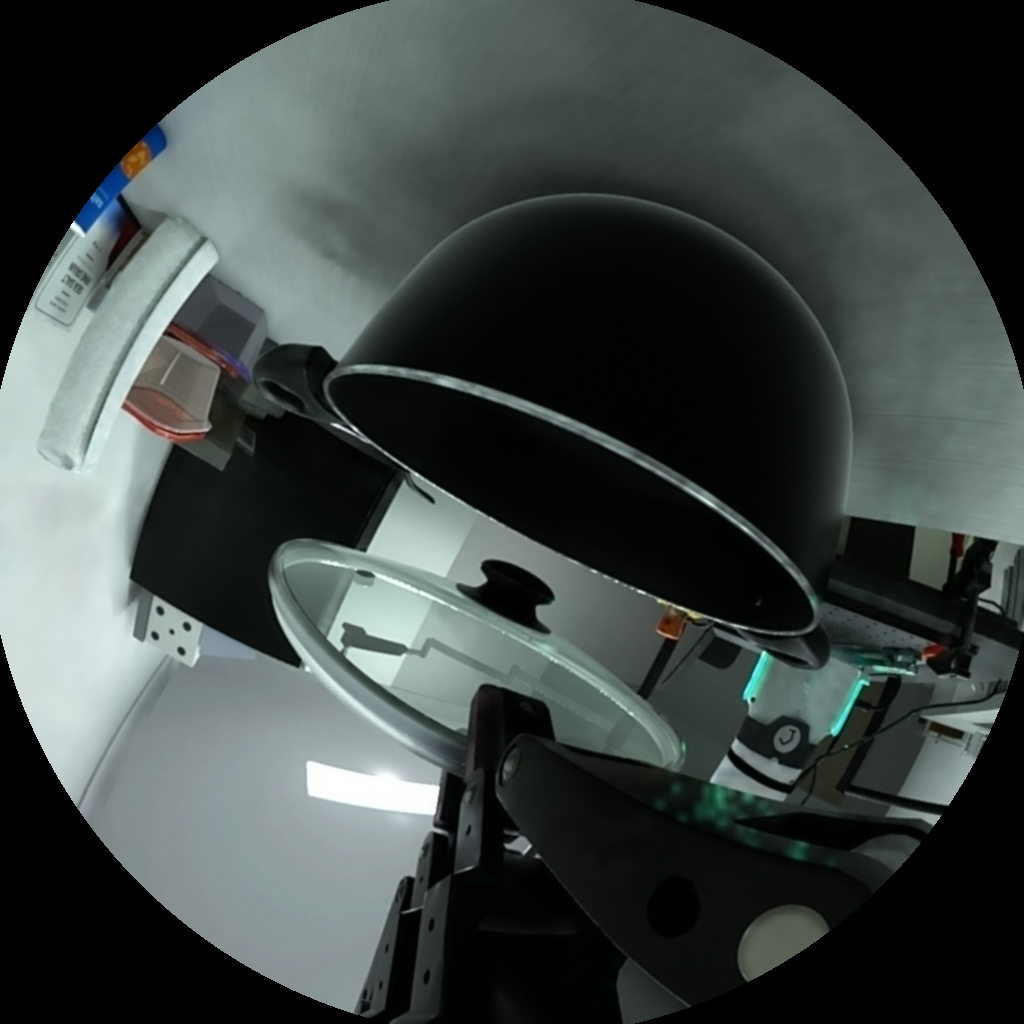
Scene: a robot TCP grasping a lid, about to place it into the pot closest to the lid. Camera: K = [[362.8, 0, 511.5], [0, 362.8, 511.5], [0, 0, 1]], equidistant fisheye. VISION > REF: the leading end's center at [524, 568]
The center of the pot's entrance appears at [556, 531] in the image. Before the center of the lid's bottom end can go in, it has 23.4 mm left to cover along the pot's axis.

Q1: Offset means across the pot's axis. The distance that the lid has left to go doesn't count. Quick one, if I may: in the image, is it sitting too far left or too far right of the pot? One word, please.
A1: left
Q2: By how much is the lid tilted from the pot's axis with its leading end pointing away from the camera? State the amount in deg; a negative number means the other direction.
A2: 0.5
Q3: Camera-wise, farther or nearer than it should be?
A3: Farther
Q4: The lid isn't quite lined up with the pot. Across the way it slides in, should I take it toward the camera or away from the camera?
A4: toward
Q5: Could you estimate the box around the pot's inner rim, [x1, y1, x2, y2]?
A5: [327, 375, 812, 632]
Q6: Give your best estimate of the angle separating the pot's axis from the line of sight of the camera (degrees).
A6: 82.6°
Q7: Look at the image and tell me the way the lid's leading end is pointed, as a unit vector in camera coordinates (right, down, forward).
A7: [0.46, -0.88, 0.13]
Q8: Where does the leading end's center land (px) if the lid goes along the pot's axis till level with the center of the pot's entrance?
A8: [542, 532]
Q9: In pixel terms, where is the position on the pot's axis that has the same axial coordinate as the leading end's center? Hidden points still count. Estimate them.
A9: [534, 574]
